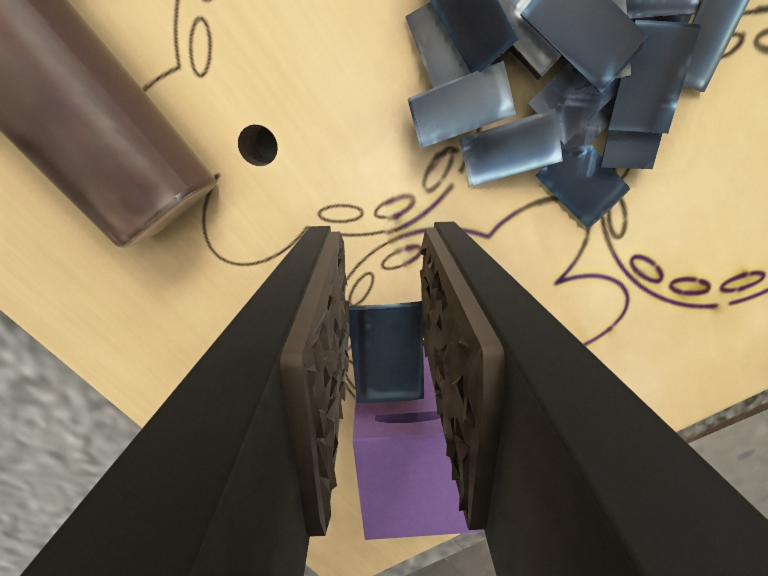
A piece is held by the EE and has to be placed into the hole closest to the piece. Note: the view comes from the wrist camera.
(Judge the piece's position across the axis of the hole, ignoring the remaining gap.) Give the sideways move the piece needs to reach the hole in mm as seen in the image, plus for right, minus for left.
+5 mm
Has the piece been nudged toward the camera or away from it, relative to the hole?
Toward it
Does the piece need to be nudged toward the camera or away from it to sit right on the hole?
Away from it
